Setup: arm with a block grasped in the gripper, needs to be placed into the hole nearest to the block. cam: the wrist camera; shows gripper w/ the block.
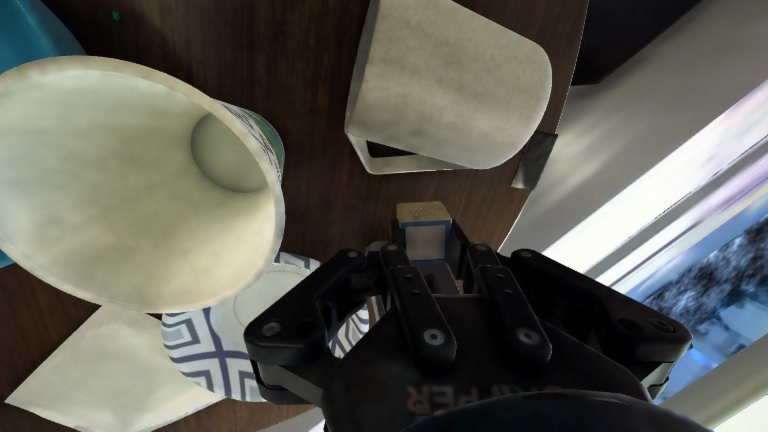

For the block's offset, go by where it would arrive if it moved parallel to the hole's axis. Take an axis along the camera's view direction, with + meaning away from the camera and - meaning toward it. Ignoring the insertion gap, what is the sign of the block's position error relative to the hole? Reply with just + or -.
+
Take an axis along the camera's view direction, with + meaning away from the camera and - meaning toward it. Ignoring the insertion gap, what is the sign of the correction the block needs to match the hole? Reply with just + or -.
-
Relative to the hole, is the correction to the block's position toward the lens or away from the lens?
Toward the lens
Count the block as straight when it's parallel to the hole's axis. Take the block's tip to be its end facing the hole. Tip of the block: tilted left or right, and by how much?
Right by 1.9°
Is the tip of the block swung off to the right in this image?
Yes.
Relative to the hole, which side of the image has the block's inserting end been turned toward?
Right
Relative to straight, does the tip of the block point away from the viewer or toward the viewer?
toward
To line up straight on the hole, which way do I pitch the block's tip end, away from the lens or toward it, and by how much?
Away from the lens, 15.5°
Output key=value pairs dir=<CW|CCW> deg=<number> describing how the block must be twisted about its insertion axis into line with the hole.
dir=CCW deg=9.3
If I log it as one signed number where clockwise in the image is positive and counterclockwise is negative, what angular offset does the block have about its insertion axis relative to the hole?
9.3°
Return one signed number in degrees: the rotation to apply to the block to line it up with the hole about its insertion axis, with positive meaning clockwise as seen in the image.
-9.3
